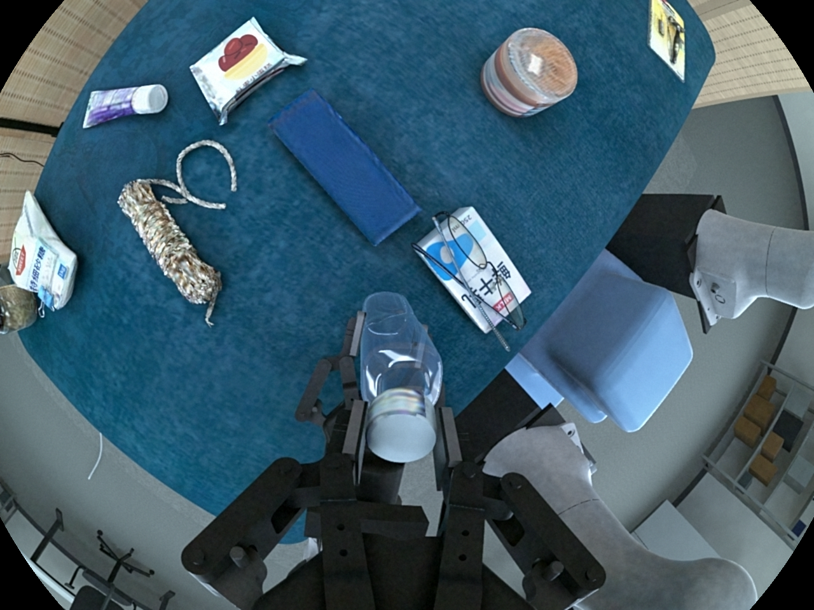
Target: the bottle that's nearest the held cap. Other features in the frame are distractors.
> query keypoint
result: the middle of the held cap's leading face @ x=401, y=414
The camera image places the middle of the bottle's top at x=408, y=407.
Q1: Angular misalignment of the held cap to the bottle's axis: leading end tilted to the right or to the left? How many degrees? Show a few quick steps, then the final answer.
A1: Leading end at x=401, y=414
10 mm back along its center line: x=401, y=428
If it were straight, that would be at x=404, y=426
The difference has a component of 2.8 px to the left
At about 2.1 px/mm, that's 2.8 / 2.1 = 1.3 mm
Its back end leans asin(1.3 / 10) = 7° that way, so its leading end points to the right
Answer: 7° right

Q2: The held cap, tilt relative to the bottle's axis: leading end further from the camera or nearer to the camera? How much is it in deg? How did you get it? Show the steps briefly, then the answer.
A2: Leading end at x=401, y=414
10 mm back along its center line: x=401, y=428
If it were straight, that would be at x=404, y=426
The difference has a component of 1.5 px further from the camera
At about 1.62 px/mm, that's 1.5 / 1.62 = 0.9 mm
Its back end leans asin(0.9 / 10) = 5° that way, so its leading end points nearer to the camera
Answer: 5° nearer
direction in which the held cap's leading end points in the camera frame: [-0.01, -0.37, 0.93]
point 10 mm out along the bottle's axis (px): x=411, y=418
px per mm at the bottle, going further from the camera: 1.6
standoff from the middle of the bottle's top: 5.6 mm
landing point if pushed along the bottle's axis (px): x=400, y=408
